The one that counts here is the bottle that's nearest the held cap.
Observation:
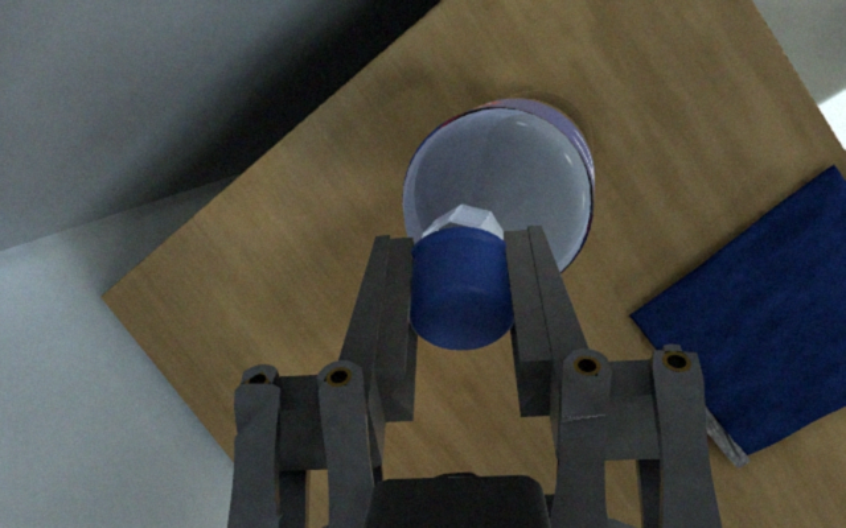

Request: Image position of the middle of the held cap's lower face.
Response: [460, 265]
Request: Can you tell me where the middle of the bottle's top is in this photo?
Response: [456, 258]
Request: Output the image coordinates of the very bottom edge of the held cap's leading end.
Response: [458, 299]
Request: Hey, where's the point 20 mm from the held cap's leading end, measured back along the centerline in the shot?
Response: [461, 315]
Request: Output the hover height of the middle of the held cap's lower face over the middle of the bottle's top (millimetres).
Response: 9.1 mm
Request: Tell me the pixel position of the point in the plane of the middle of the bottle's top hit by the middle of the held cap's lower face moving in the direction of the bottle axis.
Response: [465, 256]
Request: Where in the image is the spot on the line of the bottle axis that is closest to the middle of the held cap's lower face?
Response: [450, 266]
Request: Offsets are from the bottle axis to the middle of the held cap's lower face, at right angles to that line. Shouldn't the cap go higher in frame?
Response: No
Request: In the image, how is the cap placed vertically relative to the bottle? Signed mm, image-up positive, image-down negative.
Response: +0.7 mm
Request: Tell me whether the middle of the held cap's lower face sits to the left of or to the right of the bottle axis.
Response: Right
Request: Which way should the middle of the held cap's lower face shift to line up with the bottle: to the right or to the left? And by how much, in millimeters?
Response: Left, 3.0 mm
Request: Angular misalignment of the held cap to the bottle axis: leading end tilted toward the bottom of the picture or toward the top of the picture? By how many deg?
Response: Up, 28 degrees
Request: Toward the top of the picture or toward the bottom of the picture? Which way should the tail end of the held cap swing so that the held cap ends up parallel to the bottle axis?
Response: Up
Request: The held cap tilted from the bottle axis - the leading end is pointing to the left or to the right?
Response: Left
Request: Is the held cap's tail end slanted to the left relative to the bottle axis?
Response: No
